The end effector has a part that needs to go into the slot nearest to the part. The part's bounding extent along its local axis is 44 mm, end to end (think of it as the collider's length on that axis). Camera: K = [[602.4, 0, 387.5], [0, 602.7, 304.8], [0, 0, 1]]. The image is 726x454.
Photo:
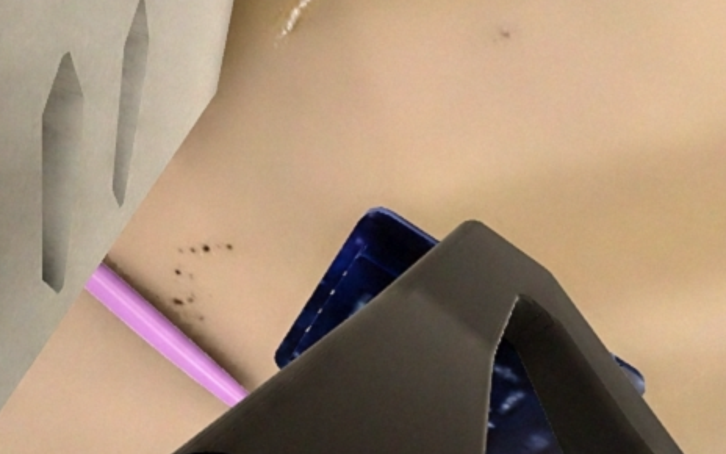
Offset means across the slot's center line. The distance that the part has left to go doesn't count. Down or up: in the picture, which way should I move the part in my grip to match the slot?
up
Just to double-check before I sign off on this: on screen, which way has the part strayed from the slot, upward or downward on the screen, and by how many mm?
Downward, 2.7 mm
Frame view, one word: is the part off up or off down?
down
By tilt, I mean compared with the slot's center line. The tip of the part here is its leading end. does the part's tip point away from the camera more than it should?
yes
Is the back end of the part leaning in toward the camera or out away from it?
toward
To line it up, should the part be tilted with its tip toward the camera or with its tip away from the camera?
Tilt it 4° with its tip toward the camera.
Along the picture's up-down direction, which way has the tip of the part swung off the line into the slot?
Upward
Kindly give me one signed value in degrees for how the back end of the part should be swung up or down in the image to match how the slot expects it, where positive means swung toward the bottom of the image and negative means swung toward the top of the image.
-15°
